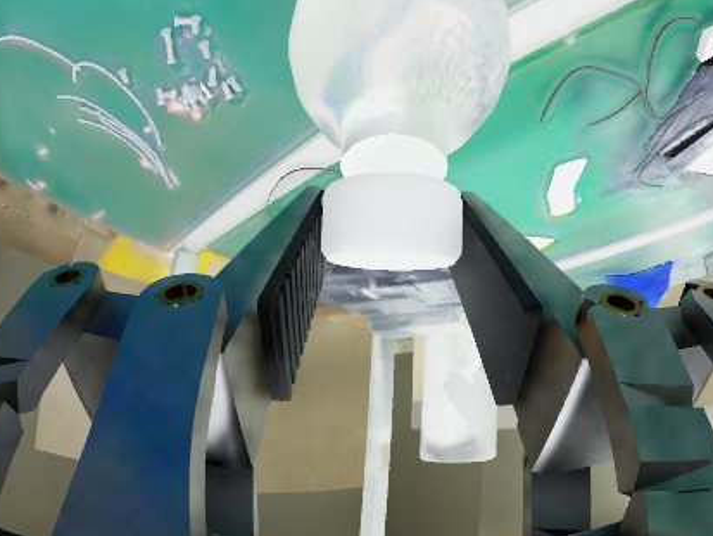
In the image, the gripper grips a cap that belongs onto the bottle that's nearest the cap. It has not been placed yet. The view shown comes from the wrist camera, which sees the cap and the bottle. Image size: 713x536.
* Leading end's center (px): [392, 196]
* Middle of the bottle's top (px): [394, 169]
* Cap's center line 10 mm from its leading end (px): [391, 234]
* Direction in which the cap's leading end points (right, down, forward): [0.04, -0.97, 0.25]
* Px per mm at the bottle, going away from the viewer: 2.1
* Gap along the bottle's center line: 10.8 mm
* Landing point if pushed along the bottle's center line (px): [393, 163]
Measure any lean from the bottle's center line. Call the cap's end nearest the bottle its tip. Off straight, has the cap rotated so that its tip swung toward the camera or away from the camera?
Toward the camera
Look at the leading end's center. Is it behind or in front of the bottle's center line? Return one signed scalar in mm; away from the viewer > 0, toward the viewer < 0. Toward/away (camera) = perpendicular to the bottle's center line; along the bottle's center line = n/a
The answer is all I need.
-2.7
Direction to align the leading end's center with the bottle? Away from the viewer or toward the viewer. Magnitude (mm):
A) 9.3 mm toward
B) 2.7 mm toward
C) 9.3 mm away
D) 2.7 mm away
D
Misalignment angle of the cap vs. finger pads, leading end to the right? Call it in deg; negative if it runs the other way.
0
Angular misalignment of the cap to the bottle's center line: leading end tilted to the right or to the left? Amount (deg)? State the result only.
0°
